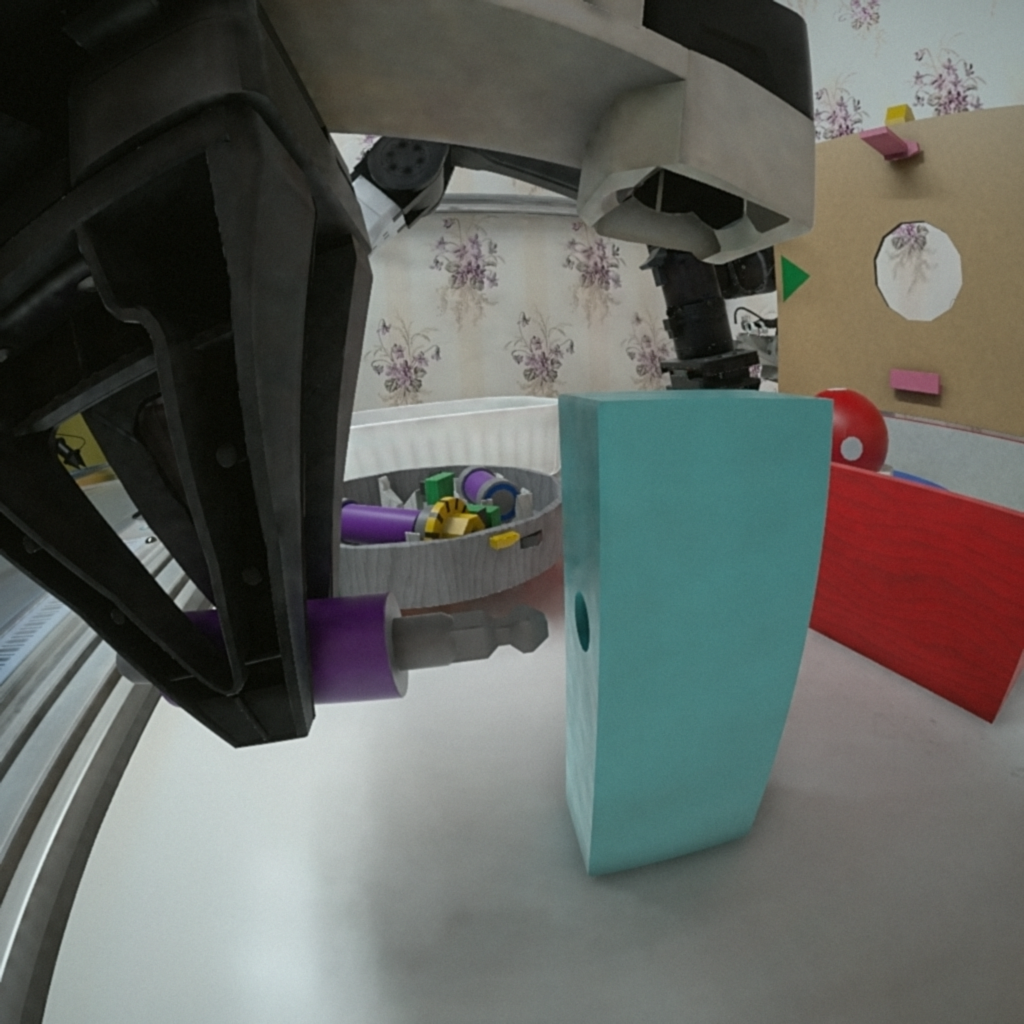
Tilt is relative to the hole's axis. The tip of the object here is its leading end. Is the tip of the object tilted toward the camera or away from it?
toward
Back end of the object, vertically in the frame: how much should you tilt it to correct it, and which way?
1.9°, up
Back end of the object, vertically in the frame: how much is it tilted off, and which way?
1.9°, down
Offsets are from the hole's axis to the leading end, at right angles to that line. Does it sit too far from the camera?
No.
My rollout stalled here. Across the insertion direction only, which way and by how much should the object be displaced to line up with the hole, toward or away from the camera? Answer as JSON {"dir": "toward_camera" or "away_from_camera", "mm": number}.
{"dir": "away_from_camera", "mm": 2}
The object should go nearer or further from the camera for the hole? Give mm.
Further, 2 mm.
